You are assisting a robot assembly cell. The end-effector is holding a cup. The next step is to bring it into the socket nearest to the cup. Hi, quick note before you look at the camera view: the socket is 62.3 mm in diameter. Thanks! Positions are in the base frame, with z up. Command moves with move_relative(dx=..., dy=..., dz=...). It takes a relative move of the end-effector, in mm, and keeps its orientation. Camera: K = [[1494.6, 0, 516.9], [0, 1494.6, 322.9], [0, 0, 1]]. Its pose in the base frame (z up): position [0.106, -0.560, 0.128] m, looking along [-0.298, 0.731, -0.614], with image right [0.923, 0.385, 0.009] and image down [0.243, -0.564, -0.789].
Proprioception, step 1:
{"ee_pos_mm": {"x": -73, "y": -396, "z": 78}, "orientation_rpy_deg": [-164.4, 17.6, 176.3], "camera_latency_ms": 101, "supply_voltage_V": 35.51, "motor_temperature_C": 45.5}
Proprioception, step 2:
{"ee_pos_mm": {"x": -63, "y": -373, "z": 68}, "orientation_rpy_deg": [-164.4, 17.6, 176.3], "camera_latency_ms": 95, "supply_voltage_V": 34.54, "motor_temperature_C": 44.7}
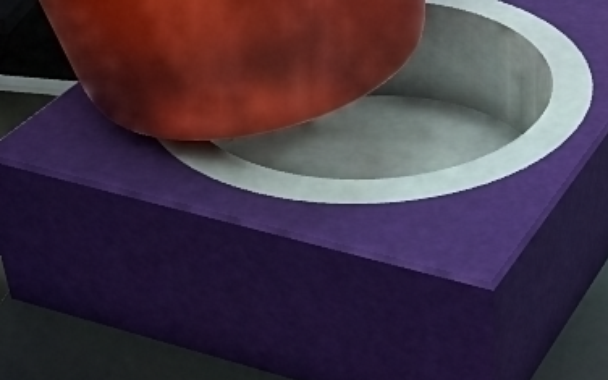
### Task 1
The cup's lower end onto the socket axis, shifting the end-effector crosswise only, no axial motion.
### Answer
move_relative(dx=17, dy=8, dz=0)
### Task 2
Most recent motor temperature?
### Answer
44.7 C
